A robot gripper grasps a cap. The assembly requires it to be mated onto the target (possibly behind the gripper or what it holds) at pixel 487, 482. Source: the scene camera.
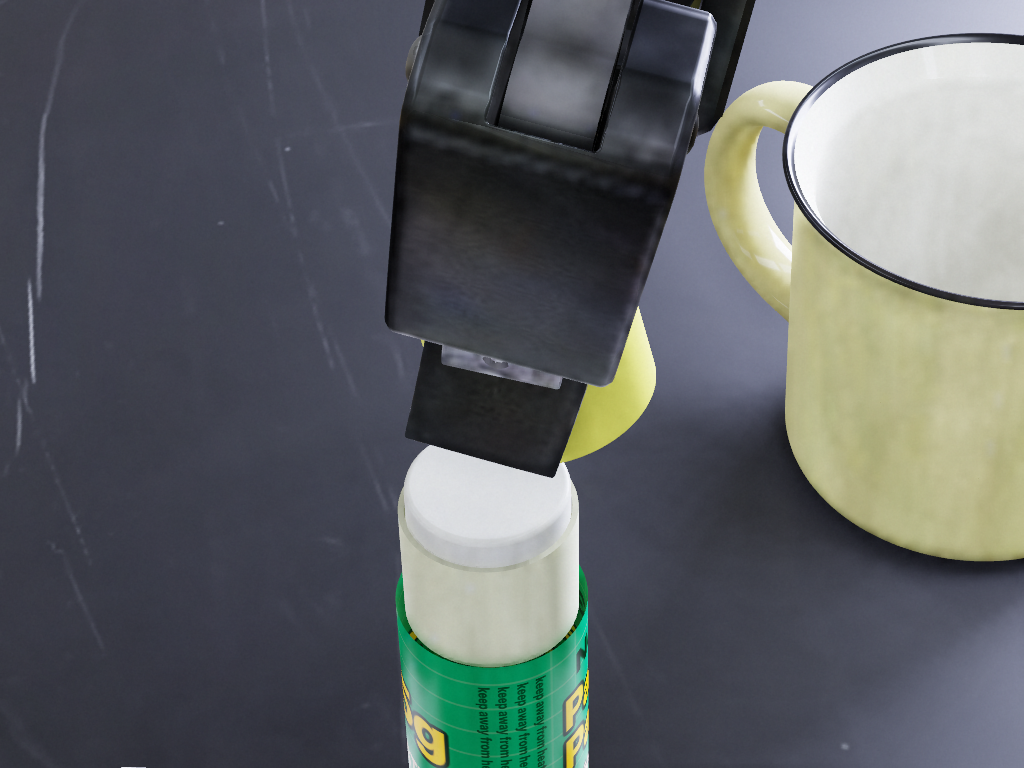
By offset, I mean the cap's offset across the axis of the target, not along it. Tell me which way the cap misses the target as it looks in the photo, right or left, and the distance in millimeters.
Right, 9.8 millimeters
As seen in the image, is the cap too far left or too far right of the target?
Too far right
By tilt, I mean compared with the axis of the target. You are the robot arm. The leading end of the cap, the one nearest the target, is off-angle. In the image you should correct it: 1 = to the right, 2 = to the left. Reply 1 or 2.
2
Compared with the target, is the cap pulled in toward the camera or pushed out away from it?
Pulled in
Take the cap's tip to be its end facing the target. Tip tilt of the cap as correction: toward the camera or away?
As correction, the tip should be tilted 2° away from the camera.
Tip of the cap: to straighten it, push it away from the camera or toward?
Away
